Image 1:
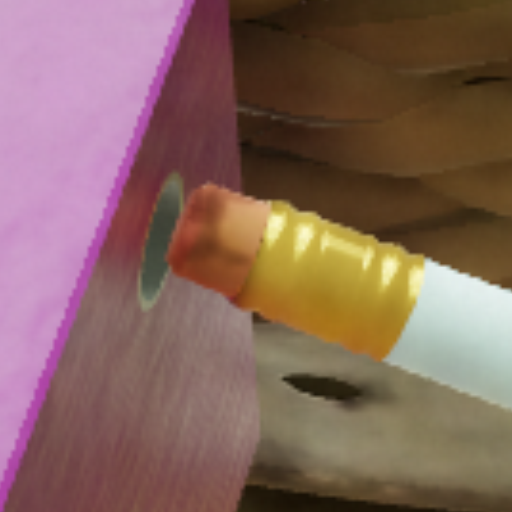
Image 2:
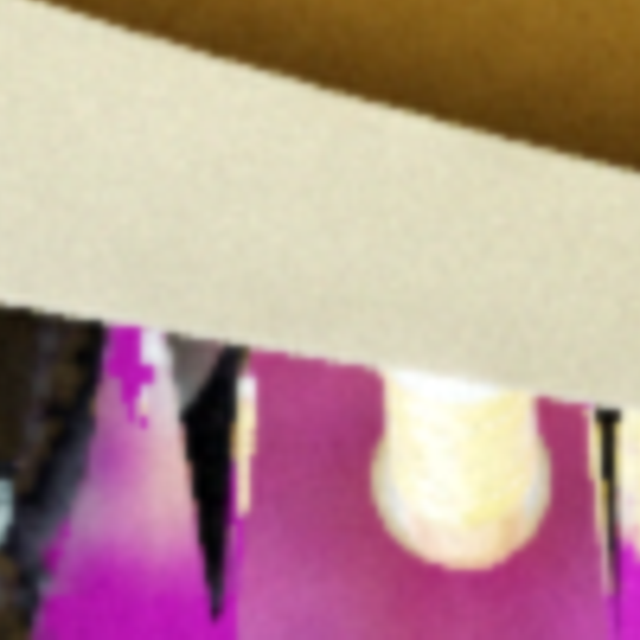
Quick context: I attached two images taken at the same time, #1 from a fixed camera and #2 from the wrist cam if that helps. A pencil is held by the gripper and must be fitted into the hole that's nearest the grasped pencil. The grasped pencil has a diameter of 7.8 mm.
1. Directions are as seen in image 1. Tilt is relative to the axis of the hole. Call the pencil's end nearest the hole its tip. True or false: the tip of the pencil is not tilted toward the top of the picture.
False
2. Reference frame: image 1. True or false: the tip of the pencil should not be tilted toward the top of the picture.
True
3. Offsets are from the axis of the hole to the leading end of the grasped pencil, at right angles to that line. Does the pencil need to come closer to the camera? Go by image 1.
No.
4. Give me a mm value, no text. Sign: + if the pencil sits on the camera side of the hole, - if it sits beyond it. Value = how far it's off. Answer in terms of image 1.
2.8
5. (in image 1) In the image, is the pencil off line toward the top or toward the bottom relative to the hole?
Toward the top
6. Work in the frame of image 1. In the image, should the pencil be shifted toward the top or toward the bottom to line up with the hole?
Toward the bottom
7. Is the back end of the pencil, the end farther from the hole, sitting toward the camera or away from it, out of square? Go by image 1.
Away from it
